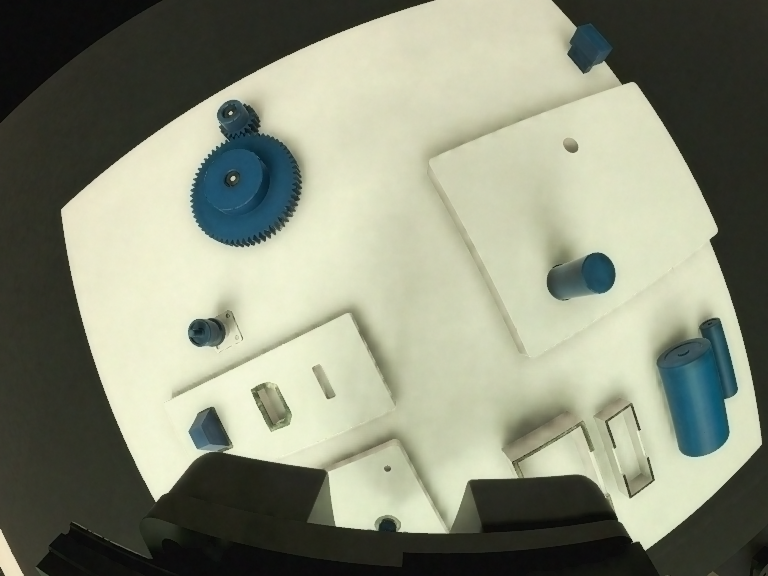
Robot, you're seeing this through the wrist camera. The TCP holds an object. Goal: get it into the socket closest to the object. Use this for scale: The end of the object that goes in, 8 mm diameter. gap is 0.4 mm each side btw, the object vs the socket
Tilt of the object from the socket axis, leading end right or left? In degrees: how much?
Hard to tell from this view: somewhere between 7 degrees left and 24 degrees right. A closer look or another angle would help.
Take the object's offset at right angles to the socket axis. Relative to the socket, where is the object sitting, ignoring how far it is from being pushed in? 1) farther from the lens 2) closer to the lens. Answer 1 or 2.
2
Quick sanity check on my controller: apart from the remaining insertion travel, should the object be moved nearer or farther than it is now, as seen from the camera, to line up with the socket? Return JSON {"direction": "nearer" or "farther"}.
{"direction": "farther"}
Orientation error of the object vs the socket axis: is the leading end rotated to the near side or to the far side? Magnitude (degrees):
Unclear from this view: probably between 7 degrees to the near side and 24 degrees to the far side. I'd look again from closer, or from another side.
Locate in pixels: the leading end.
(387, 526)
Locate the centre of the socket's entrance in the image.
(388, 525)
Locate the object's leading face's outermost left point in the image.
(378, 526)
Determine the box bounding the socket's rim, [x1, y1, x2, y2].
[379, 518, 397, 532]
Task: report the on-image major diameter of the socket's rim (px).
18 px
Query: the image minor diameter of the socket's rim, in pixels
14 px
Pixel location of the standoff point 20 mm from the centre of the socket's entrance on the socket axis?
(386, 546)
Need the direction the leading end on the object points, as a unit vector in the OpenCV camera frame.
[0.04, 0.16, 0.99]
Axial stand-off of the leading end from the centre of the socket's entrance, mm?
14 mm
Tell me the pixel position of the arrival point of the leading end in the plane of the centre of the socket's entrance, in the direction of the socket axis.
(388, 512)
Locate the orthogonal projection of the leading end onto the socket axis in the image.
(387, 539)
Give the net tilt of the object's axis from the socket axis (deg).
4 degrees
